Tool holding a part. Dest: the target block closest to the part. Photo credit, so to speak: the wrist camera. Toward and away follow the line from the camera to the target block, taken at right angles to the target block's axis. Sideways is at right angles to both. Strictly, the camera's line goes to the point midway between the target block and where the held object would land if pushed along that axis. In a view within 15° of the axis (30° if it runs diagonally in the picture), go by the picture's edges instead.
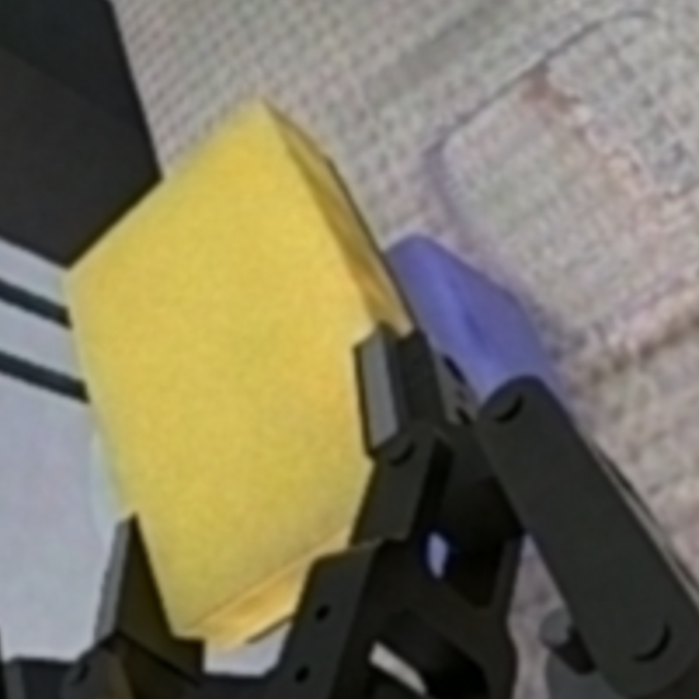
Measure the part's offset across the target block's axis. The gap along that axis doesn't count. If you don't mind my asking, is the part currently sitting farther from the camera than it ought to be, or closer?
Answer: farther
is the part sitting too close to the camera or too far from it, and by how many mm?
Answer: too far from the camera, 6.1 mm
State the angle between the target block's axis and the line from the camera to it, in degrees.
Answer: 36°
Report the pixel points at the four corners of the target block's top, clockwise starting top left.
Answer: (205, 372), (413, 225), (526, 467), (278, 607)
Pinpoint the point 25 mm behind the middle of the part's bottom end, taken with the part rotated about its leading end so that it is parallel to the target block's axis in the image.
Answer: (222, 356)
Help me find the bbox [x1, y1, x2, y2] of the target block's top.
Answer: [205, 225, 526, 607]
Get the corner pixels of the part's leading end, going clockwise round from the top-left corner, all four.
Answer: (143, 315), (333, 156), (501, 490), (249, 648)
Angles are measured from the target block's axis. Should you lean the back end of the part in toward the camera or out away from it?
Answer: toward
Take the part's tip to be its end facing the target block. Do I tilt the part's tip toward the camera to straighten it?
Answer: No.
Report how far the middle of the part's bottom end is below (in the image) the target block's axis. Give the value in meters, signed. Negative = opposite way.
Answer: -0.0003
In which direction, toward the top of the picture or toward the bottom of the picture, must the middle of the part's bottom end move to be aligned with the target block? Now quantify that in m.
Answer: Down, 0.0003 m
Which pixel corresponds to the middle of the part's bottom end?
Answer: (292, 388)
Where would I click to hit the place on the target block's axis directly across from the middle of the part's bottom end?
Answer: (311, 397)
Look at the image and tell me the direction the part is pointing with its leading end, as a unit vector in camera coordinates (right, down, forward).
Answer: [0.58, 0.24, 0.78]
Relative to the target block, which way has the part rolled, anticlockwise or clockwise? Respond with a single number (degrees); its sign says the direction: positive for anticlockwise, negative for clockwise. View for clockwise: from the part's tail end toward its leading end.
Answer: 3
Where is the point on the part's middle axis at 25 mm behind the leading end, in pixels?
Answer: (221, 355)
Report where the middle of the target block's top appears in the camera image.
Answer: (347, 414)
